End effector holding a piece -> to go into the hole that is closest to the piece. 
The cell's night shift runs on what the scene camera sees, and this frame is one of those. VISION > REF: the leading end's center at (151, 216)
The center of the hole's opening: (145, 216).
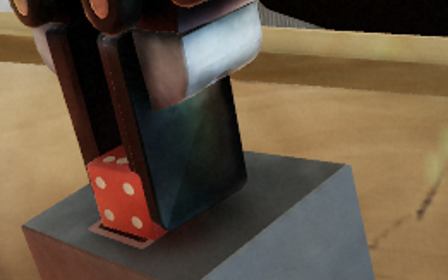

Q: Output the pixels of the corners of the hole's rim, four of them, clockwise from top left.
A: (96, 227), (147, 193), (196, 205), (143, 243)
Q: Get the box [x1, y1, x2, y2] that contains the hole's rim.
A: [96, 193, 196, 243]
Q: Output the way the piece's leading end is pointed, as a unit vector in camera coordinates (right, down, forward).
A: [0.26, 0.90, 0.35]
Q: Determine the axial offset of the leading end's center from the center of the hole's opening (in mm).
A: 1 mm
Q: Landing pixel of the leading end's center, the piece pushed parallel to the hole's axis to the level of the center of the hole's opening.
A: (152, 220)
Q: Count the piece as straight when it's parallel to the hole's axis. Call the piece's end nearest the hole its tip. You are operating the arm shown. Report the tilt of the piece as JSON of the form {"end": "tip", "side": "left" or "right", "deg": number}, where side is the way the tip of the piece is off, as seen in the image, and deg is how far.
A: {"end": "tip", "side": "left", "deg": 3}
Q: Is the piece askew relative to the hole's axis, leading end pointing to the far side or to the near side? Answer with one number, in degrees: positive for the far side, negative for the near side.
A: 3
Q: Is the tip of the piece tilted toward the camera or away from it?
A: away
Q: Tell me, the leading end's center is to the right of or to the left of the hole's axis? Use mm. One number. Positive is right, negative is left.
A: 1
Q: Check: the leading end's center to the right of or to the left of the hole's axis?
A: right
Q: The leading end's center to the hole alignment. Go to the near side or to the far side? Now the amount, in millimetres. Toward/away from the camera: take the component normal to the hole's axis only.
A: far side, 2 mm
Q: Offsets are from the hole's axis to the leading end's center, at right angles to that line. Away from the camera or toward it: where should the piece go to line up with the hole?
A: Away from it
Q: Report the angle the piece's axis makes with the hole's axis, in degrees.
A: 5°
